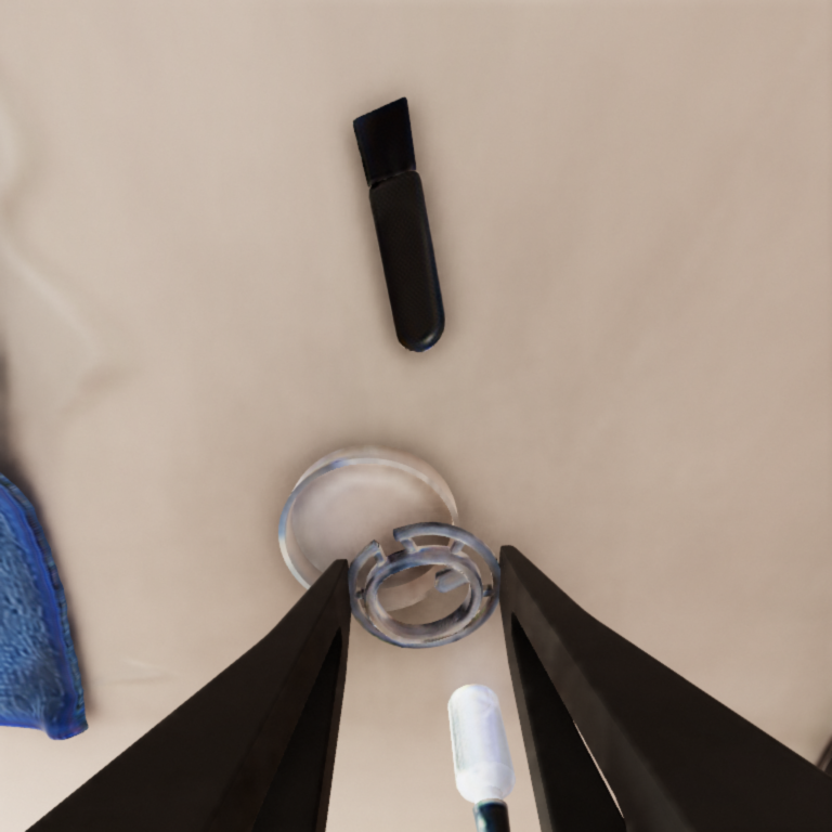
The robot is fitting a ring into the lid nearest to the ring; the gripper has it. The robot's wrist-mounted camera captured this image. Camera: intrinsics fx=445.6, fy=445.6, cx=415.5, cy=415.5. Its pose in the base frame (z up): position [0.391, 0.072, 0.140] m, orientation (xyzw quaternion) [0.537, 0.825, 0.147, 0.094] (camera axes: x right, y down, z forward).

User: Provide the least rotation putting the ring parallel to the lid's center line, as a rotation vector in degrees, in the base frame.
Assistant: [2, -4, 0]
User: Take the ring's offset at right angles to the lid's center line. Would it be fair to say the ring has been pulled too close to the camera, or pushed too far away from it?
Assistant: pushed
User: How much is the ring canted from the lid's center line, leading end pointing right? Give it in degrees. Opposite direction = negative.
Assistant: -1
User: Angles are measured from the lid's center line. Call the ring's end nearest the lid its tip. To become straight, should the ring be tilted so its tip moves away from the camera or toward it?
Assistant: It should be tilted so its tip moves away from the camera.
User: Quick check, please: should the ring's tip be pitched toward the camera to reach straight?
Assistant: No
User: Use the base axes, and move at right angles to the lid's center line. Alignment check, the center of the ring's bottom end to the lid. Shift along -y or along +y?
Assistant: -y
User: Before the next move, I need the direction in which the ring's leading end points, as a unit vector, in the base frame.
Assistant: [-0.06, -0.04, -1.00]
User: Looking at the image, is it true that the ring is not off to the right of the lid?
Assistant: No
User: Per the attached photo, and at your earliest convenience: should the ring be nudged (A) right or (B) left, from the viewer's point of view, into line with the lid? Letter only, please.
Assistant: B
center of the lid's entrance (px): [370, 540]
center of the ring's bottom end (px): [421, 585]
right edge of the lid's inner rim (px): [455, 545]
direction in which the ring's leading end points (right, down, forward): [-0.01, -0.41, 0.91]
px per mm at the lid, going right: 3.8
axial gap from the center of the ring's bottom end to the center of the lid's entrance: 9 mm
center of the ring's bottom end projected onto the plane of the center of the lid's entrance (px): [420, 562]
